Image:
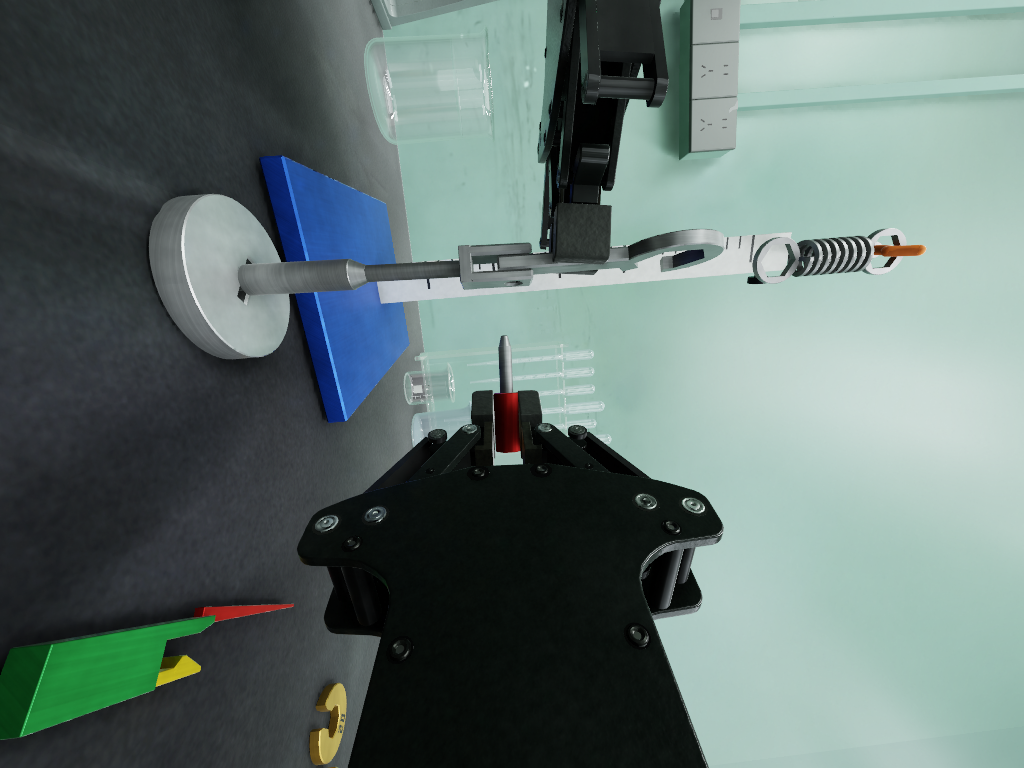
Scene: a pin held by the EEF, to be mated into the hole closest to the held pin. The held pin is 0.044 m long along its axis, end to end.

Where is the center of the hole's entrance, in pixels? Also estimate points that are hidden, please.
x=513, y=283
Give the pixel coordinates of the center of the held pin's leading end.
x=504, y=335
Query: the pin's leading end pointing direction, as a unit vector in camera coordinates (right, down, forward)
[-0.04, -1.00, 0.00]
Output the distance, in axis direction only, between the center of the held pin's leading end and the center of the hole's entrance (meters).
0.019 m
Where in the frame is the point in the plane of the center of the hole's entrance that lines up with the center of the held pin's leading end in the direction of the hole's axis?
x=501, y=286
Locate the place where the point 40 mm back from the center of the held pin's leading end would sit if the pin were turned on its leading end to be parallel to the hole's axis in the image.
x=510, y=440
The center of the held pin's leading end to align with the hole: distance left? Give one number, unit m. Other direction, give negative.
-0.005
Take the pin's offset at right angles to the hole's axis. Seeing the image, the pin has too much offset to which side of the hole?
The left
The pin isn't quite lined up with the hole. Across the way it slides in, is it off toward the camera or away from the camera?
away
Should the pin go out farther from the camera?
No
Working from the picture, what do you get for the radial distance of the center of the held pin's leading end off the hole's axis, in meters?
0.006 m
